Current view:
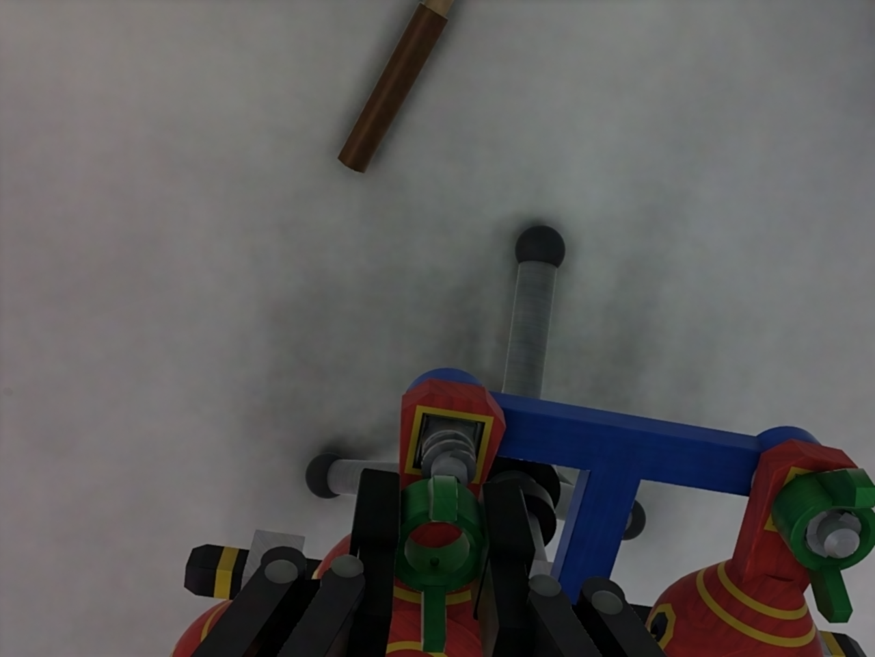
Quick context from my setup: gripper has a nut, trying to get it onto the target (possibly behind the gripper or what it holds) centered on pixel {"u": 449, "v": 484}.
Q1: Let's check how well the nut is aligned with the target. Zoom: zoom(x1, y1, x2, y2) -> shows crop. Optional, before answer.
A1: zoom(350, 460, 520, 630)
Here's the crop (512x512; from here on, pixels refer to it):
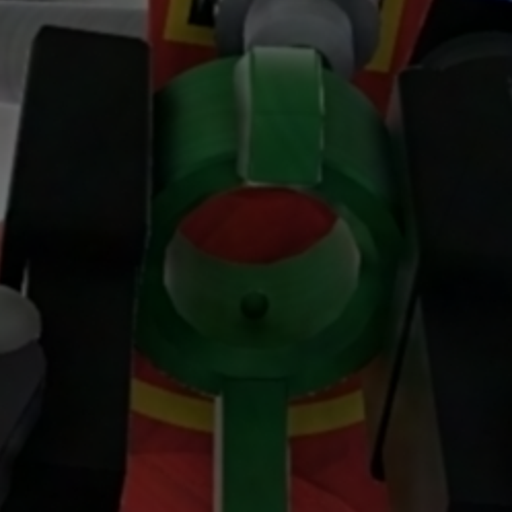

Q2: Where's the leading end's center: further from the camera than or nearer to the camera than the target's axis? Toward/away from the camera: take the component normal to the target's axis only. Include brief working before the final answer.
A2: Leading end at [255, 174], target at [300, 75]
Gap along the axis ≈ 3.4 mm
Pushed straight on, it lands at [253, 142]
Its miss has a component of 64.5 px further from the camera
Scale that way ≈ 13.12 px/mm
Offset = 64.5 / 13.12 = 4.9 mm
Final answer: Further

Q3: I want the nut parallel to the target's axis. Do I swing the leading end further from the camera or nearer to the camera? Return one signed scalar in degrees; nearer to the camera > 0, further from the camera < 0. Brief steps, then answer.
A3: Leading end at [255, 174]
10 mm back along its center line: [262, 270]
If it were straight, that would be at [260, 276]
The difference has a component of 5.2 px nearer to the camera
At about 13.7 px/mm, that's 5.2 / 13.7 = 0.4 mm
Its back end leans asin(0.4 / 10) = 2° that way, so its leading end points further from the camera
Final answer: 2

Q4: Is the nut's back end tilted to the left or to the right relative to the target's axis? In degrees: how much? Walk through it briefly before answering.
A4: Leading end at [255, 174]
10 mm back along its center line: [262, 270]
If it were straight, that would be at [260, 276]
The difference has a component of 2.4 px to the right
At about 16.84 px/mm, that's 2.4 / 16.84 = 0.1 mm
Its back end leans asin(0.1 / 10) = 1° that way, so its leading end points to the left
Final answer: 1° right

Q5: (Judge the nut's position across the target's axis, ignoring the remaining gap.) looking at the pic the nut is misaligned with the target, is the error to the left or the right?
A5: to the left

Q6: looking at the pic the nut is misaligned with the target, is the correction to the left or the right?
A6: to the right
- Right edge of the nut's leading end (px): [397, 164]
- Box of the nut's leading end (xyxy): [112, 50, 397, 293]
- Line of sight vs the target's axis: 34°
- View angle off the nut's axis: 34°
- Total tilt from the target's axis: 2°
